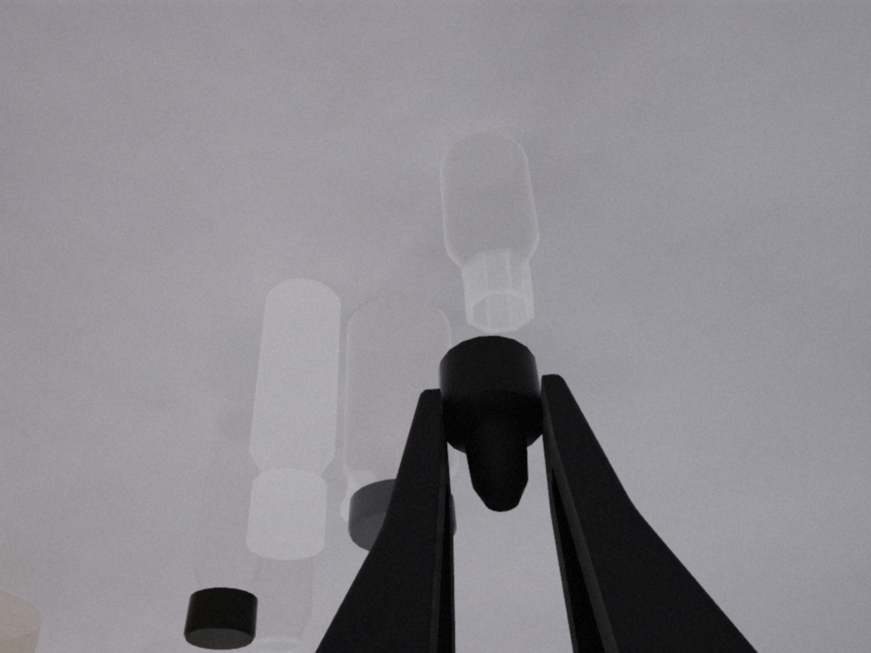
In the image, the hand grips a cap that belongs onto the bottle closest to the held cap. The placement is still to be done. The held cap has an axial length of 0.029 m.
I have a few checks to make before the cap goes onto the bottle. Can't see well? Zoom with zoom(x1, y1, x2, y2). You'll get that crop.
zoom(320, 190, 730, 600)
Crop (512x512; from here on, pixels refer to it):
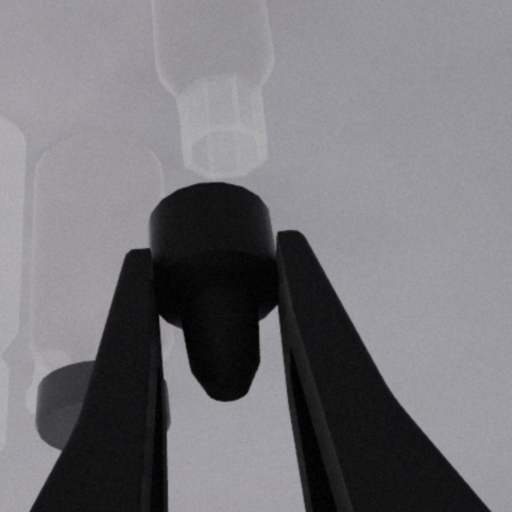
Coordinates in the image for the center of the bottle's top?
(224, 152)
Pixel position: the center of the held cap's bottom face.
(209, 225)
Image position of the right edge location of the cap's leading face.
(271, 219)
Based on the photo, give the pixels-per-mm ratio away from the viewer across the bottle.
4.0
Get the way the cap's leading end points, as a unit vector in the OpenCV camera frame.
[-0.02, -0.69, 0.73]
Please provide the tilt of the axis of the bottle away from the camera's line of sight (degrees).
51°
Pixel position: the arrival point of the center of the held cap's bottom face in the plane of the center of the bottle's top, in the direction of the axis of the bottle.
(202, 156)
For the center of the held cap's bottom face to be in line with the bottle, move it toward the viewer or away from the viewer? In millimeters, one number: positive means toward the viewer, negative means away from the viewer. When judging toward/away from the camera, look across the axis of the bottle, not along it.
+0.4
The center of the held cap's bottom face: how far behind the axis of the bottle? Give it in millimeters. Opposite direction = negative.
+0.4
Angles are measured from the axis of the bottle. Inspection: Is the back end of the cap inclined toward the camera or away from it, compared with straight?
The back end is inclined 8° toward the camera.
